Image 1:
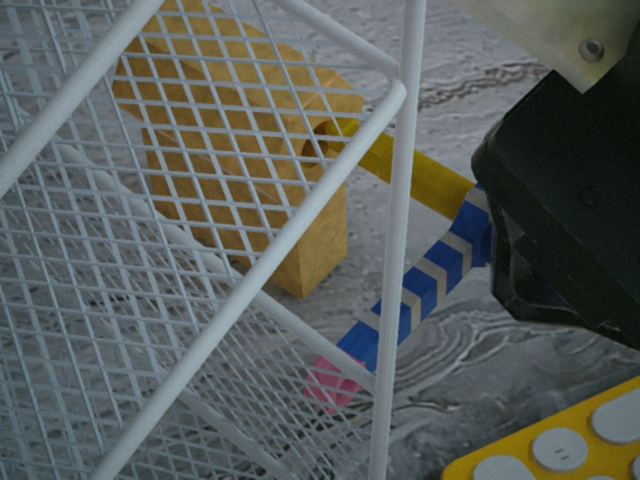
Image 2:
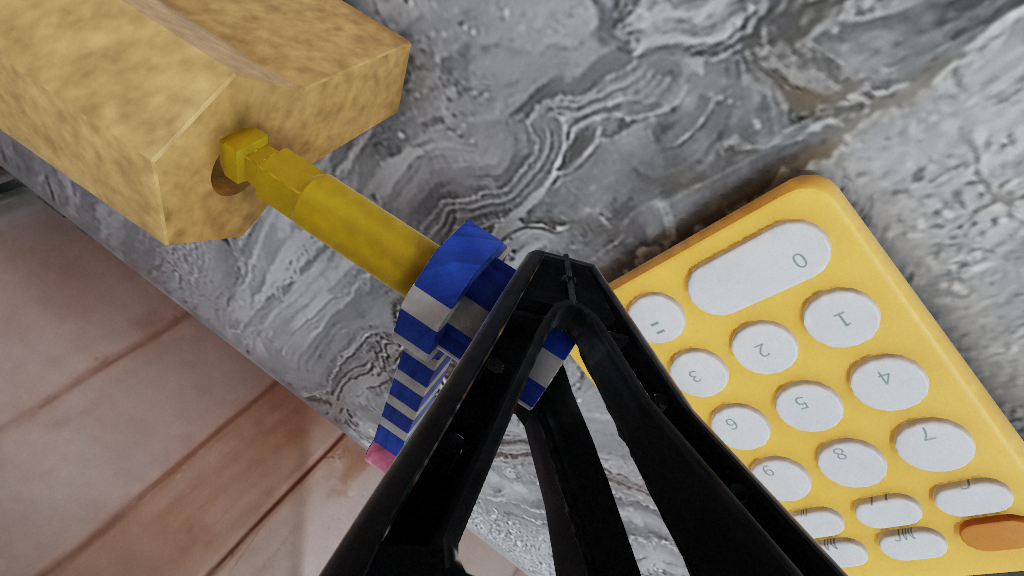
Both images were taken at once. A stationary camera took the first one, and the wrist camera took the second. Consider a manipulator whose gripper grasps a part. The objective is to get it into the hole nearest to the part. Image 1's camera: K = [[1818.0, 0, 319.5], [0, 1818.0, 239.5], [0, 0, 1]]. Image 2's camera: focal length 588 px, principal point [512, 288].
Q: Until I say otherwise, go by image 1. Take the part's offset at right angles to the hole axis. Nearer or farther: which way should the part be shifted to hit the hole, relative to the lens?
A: Nearer
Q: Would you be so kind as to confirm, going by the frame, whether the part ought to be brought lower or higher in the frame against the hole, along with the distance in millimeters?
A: Lower, 6.5 mm
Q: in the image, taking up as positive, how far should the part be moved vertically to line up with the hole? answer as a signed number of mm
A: -6.5 mm
